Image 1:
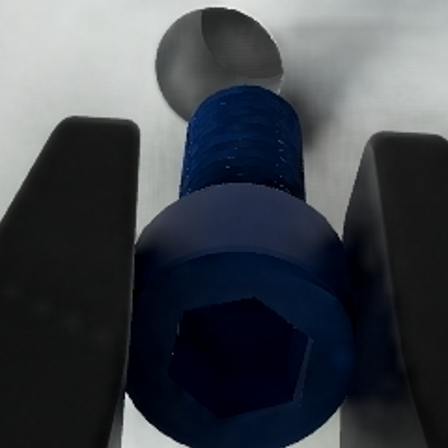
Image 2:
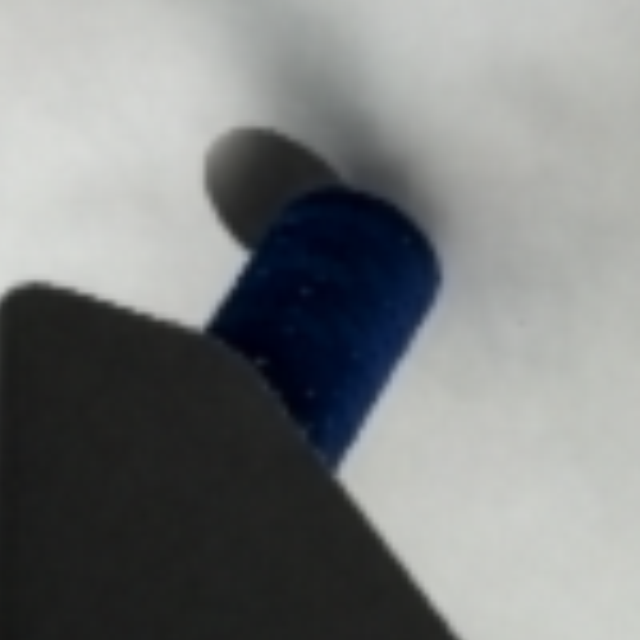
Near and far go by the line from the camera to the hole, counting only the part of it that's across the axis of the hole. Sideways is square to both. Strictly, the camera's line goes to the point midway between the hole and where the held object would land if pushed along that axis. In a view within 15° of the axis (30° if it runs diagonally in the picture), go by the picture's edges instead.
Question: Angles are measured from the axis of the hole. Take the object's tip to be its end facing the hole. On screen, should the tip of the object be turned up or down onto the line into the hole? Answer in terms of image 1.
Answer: down
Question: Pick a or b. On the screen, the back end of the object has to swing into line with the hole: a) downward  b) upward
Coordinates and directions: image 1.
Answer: b
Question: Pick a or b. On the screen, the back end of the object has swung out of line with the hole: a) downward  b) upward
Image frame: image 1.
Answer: a
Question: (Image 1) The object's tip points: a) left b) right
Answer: a
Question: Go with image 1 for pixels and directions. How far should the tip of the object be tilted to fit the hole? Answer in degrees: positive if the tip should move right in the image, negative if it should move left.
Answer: +11°
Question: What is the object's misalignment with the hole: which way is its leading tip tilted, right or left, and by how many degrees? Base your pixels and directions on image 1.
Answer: Left, 11 degrees
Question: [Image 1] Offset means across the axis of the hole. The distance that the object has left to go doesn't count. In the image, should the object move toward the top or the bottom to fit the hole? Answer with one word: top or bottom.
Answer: top
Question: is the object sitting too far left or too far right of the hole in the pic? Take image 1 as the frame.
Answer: too far right
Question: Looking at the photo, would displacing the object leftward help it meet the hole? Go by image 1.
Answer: Yes
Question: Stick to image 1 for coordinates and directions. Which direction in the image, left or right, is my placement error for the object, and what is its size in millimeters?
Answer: Right, 2.1 mm
